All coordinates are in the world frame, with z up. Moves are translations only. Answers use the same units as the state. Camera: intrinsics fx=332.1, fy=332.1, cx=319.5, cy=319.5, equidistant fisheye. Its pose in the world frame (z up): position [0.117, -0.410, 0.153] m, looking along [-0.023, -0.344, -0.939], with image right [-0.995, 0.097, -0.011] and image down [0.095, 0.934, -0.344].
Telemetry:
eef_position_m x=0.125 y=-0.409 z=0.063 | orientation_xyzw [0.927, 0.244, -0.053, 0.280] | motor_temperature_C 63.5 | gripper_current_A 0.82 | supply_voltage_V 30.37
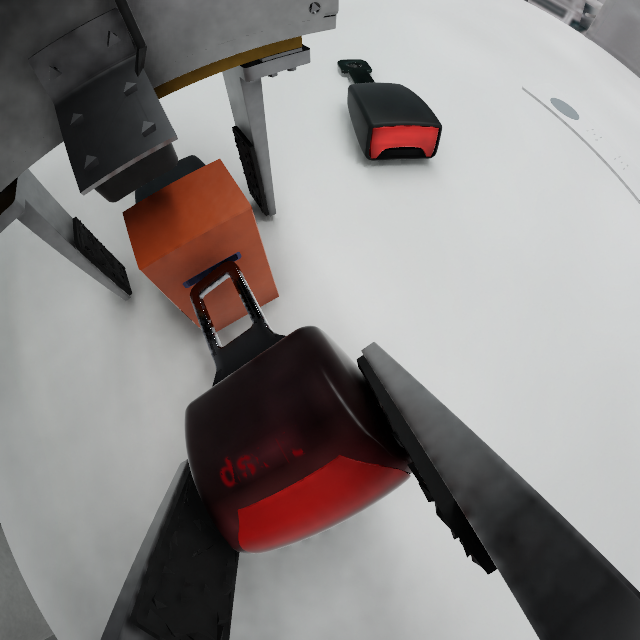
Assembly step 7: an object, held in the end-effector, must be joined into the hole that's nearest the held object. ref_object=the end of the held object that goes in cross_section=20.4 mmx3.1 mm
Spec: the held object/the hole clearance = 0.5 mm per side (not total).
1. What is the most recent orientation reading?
[0.927, 0.244, -0.053, 0.280]

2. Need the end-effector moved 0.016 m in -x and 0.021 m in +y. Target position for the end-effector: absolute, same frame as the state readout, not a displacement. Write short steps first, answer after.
Now at x=0.125 y=-0.409 z=0.063
Move by x=-0.016 y=0.021 z=0.000
x: 0.125 - 0.016 = 0.109
y: -0.409 + 0.021 = -0.388
z: 0.063 + 0.000 = 0.063
Answer: x=0.109 y=-0.388 z=0.063

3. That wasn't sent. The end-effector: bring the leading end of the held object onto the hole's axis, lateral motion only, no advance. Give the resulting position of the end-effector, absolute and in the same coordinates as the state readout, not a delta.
x=0.124 y=-0.409 z=0.058
